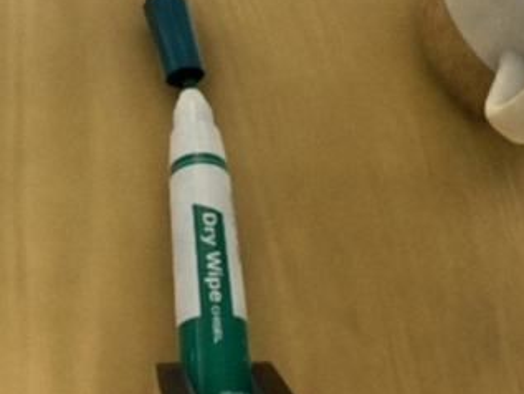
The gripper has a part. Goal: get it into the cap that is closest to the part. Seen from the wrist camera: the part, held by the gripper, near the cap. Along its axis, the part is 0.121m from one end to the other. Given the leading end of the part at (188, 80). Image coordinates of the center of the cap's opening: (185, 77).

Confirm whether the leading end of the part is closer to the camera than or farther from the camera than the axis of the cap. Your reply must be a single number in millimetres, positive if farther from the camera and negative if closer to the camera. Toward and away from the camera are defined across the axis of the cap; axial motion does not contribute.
-10
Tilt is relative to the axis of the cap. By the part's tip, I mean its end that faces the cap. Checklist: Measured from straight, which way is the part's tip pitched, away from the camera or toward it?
The tip is pitched 13° away from the camera.
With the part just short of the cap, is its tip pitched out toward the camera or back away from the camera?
Back away from the camera
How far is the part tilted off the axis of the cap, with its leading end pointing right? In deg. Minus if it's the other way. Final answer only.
6
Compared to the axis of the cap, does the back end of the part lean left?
Yes
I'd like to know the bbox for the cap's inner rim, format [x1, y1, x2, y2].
[167, 67, 203, 87]
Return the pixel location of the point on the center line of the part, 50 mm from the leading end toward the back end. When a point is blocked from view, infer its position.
(201, 205)
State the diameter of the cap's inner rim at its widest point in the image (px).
37 px
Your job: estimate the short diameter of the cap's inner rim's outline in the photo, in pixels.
19 px
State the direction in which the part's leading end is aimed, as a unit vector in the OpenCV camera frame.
[-0.01, -0.90, 0.45]
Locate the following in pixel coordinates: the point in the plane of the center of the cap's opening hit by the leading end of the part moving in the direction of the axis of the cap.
(183, 62)
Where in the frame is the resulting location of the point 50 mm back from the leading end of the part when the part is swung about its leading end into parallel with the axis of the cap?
(223, 219)
